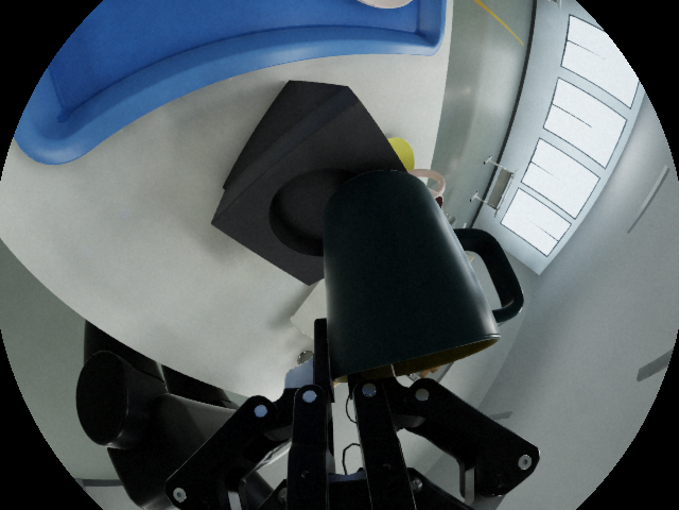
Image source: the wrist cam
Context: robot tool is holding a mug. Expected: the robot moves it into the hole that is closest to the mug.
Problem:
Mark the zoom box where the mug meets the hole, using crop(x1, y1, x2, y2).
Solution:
crop(250, 80, 590, 420)
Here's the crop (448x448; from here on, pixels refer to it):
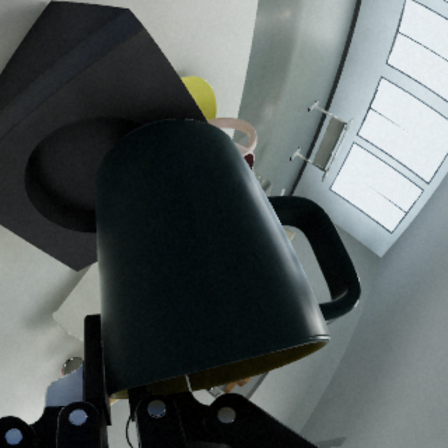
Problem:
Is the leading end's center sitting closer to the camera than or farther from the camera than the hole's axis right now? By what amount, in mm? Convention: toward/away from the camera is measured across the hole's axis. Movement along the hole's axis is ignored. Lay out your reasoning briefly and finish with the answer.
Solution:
Leading end at [167, 173], hole at [100, 183]
Gap along the axis ≈ 4.5 mm
Pushed straight in, it lands at [165, 168]
Its miss has a component of 2.0 px closer to the camera
Scale that way ≈ 1.45 px/mm
Offset = 2.0 / 1.45 = 1.4 mm
Answer: 1.4 mm closer
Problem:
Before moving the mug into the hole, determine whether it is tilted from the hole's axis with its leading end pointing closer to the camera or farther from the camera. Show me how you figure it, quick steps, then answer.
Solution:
If it were straight, the mug would be seen about 42° from end-on
It's seen about 47° from end-on
Its tail end leans 47 - 42 = 5° farther from the camera, so its leading end points closer to the camera
Answer: Closer
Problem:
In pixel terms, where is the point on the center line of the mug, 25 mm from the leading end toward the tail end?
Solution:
[179, 211]
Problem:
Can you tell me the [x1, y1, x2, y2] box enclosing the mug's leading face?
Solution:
[98, 116, 232, 216]
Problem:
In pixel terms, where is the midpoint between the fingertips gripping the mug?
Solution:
[111, 328]
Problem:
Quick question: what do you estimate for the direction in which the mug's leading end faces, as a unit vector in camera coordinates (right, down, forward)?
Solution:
[-0.11, -0.82, 0.57]
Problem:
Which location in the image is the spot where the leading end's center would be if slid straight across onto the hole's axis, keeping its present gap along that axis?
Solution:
[101, 189]
